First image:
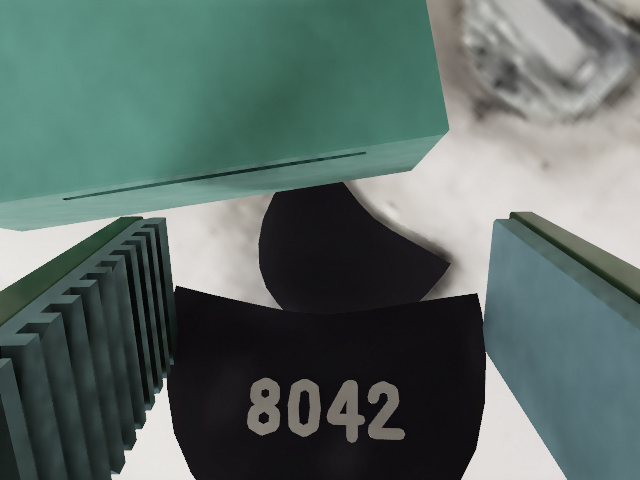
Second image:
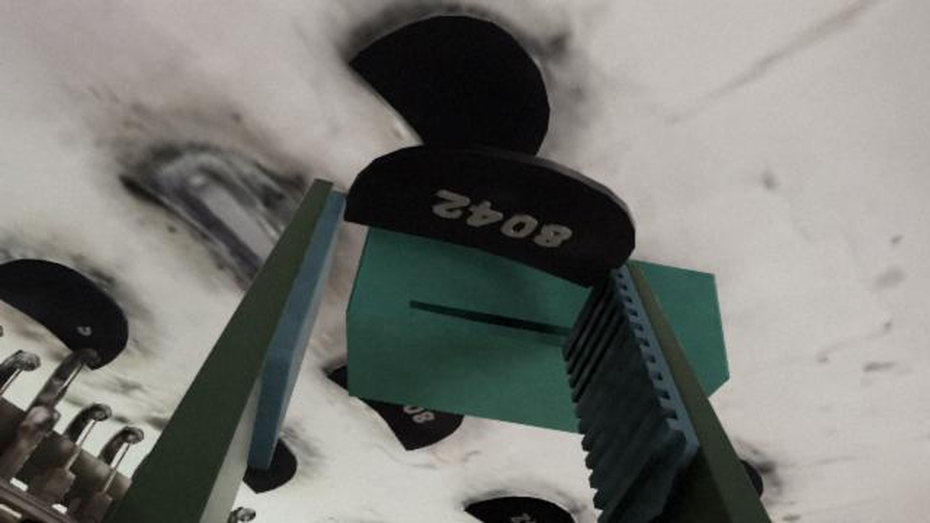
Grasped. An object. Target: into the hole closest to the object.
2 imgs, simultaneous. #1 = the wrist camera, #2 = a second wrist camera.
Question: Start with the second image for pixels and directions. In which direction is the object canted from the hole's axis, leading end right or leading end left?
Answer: left
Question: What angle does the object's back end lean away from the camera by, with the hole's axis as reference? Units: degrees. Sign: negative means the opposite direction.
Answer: -13
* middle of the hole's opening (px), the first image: (215, 175)
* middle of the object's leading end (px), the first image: (326, 287)
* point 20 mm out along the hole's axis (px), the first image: (232, 287)
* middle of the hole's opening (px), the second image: (523, 324)
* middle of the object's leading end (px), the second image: (469, 255)
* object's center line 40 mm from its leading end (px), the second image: (551, 166)
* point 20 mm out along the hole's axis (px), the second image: (544, 276)
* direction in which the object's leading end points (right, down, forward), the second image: [-0.29, 0.32, 0.90]
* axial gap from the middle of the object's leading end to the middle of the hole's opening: 22.6 mm
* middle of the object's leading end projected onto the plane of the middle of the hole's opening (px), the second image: (455, 312)
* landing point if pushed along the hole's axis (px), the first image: (306, 161)
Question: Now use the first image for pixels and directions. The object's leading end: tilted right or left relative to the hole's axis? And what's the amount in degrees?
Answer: right, 12°
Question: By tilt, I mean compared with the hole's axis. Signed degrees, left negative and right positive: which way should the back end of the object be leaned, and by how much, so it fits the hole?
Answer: +12°
